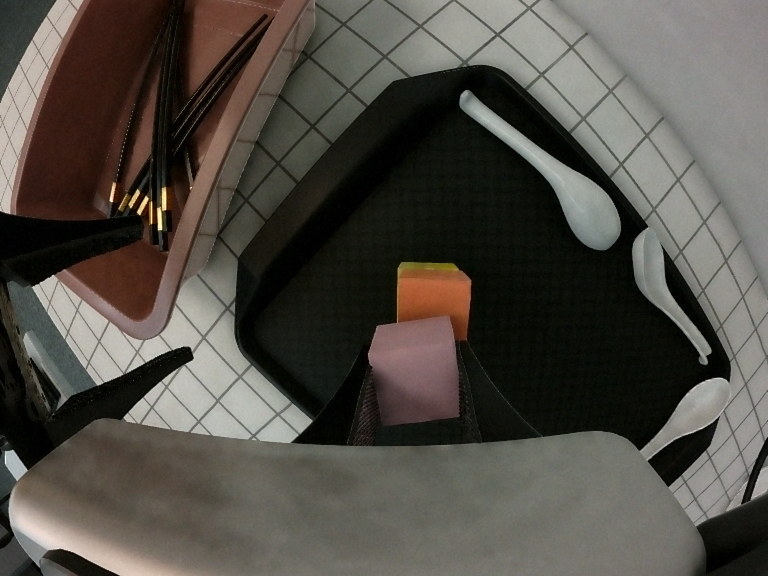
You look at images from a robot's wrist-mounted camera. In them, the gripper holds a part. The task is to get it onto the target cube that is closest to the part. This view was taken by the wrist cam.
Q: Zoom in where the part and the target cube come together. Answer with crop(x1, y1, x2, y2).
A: crop(310, 230, 540, 460)
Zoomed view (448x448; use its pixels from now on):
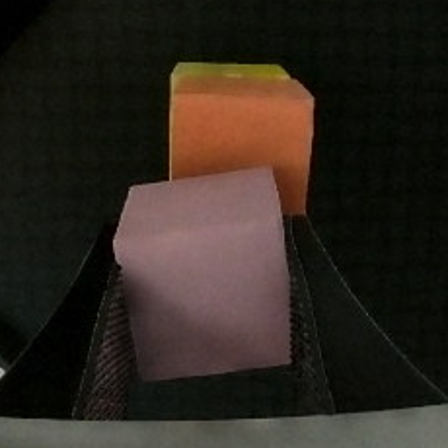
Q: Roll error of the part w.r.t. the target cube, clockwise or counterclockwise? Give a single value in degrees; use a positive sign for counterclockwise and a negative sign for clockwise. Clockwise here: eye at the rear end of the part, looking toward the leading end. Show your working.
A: Across its leading end, its midline runs from (141, 249) to (279, 230)
Matched to the target cube, that would run from (140, 237) to (279, 242)
So it's rolled about 11° counterclockwise
Answer: 11
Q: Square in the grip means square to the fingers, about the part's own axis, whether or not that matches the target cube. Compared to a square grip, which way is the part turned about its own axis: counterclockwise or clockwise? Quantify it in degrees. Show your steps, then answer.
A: Across its leading end, its midline runs from (141, 249) to (279, 230)
Square in the fingers, that would run from (140, 242) to (279, 237)
So it's rolled about 6° counterclockwise
Answer: counterclockwise, 6°
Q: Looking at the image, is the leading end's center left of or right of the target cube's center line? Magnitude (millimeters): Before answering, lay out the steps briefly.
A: Leading end at (210, 240), target cube at (241, 165)
Gap along the axis ≈ 3.7 mm
Pushed straight on, it lands at (210, 235)
Its miss has a component of 32.3 px left
Scale that way ≈ 4.06 px/mm
Offset = 32.3 / 4.06 = 8.0 mm
Answer: left, 8.0 mm
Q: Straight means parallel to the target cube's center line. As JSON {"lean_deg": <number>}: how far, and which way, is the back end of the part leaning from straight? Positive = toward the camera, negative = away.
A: {"lean_deg": -4}
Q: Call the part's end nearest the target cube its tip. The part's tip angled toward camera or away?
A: toward
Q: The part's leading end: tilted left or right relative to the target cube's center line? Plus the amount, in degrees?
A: left, 1°
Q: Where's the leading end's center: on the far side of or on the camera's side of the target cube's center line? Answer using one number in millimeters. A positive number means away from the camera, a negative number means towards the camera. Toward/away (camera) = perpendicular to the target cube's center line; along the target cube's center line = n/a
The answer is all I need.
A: 17.8
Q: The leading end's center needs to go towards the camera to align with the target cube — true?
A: yes
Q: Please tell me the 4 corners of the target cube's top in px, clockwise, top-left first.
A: (171, 92), (315, 96), (306, 234), (168, 230)
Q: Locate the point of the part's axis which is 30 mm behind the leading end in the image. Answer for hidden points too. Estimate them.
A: (209, 297)
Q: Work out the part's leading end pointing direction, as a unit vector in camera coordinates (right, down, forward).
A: [0.09, -0.23, 0.97]
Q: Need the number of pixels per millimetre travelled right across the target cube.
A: 4.1
